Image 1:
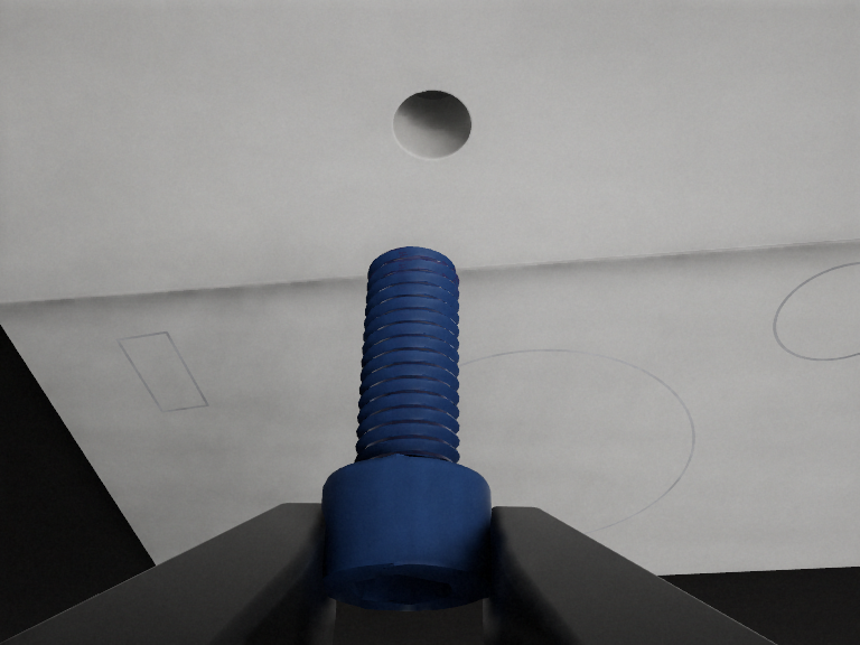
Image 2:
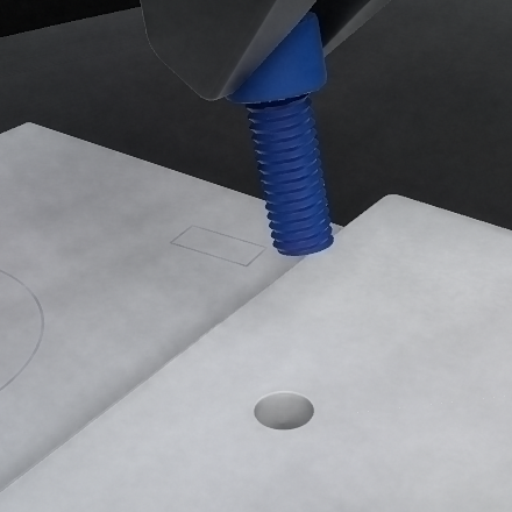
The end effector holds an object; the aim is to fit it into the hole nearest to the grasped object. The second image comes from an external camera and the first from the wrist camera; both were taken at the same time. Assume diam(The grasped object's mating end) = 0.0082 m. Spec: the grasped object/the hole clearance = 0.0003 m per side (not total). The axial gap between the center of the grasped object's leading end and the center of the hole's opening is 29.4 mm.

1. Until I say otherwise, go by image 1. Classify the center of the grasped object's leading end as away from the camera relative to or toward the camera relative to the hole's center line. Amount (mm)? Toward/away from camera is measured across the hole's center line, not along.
Toward, 2.8 mm

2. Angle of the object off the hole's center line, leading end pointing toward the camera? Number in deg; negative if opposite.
13.2

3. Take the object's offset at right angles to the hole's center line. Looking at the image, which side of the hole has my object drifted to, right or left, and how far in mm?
Left, 1.6 mm

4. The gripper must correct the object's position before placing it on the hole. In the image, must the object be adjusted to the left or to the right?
To the right
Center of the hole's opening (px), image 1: (432, 126)
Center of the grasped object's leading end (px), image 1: (413, 273)
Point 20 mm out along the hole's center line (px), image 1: (431, 232)
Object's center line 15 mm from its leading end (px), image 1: (410, 424)
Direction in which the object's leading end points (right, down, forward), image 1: [0.01, -0.85, 0.53]
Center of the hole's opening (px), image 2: (284, 409)
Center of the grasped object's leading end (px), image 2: (304, 244)
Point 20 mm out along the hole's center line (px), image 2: (281, 301)
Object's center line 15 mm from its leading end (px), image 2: (282, 133)
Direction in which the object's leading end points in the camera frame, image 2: [0.11, 0.84, 0.54]
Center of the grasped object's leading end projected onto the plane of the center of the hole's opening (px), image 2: (304, 412)
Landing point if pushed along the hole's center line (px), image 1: (418, 104)

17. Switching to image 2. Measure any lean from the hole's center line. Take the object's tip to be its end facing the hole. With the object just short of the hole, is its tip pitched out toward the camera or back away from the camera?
Out toward the camera

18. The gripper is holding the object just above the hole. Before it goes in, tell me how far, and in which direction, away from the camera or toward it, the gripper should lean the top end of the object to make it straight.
8.6 degrees, toward the camera
